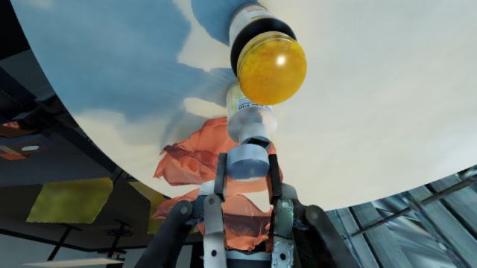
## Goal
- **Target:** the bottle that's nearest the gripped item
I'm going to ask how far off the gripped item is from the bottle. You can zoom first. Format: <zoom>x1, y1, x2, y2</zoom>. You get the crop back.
<zoom>200, 90, 300, 190</zoom>
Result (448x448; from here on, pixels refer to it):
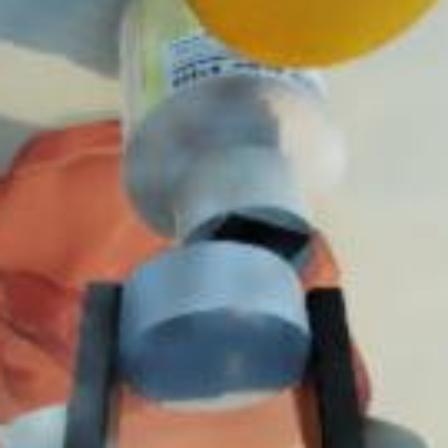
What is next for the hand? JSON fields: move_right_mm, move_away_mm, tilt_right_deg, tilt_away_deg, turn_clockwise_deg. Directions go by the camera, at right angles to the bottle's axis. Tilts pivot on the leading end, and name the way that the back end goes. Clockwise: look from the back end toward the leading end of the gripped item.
{"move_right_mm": 10.1, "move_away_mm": -1.1, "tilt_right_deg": 1, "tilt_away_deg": -1, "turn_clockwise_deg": 0}
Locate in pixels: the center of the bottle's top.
(248, 254)
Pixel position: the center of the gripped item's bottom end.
(209, 301)
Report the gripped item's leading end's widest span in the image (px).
184 px
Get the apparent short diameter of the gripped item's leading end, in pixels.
106 px
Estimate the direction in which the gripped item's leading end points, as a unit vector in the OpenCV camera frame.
[-0.06, -0.72, 0.69]
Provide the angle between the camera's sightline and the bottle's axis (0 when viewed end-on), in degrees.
51 degrees
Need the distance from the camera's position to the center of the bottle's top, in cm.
15.5 cm
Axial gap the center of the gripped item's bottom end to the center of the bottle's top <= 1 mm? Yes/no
No
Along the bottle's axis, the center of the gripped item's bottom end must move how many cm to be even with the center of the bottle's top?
1.0 cm
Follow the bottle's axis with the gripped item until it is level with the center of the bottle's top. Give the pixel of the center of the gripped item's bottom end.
(204, 264)
